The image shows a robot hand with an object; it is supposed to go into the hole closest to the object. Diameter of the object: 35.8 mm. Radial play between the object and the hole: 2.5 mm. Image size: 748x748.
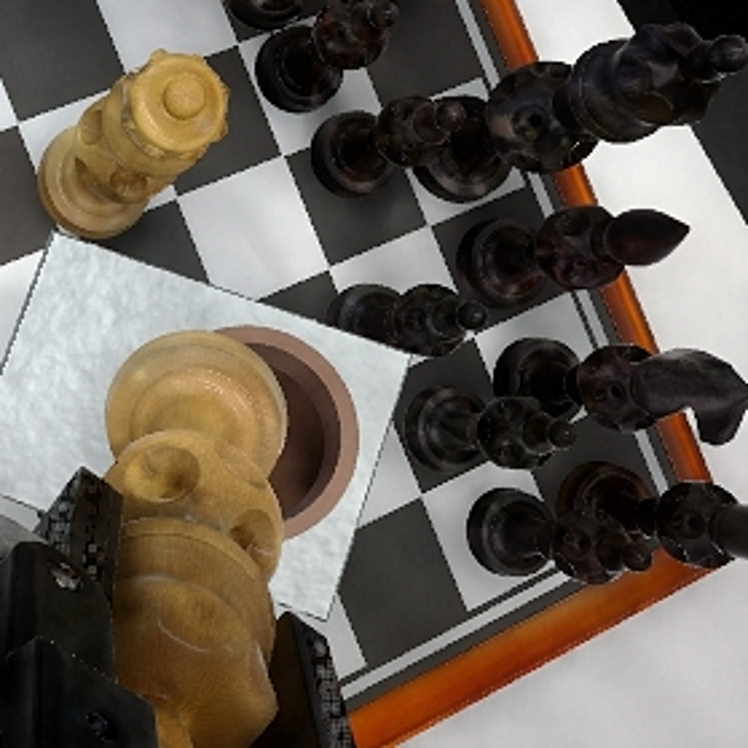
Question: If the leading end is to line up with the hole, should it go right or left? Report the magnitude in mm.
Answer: Right, 11.7 mm

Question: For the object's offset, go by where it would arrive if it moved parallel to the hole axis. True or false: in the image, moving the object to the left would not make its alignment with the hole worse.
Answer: False

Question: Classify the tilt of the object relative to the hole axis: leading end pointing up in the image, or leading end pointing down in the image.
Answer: Up

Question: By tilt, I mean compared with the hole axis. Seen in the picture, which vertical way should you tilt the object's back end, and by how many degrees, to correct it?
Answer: Up, 25°

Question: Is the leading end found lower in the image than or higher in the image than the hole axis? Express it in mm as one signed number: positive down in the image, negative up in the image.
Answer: -2.2

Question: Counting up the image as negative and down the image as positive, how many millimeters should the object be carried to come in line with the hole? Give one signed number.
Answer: +2.2 mm

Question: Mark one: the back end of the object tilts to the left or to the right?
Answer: left

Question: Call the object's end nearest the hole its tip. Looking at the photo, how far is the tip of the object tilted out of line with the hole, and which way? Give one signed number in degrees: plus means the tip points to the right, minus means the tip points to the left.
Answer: 3°
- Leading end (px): (195, 413)
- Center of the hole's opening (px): (248, 433)
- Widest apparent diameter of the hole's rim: 187 px
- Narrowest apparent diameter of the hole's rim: 181 px
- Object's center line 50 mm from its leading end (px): (182, 526)
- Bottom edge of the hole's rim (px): (251, 527)
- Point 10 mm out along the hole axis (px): (250, 430)

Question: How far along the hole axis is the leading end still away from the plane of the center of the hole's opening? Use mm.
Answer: Unclear when looking along the axis: probably 13 to 42 mm. A look from the side would help.
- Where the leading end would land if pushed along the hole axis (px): (195, 423)
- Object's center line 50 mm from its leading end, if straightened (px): (195, 392)
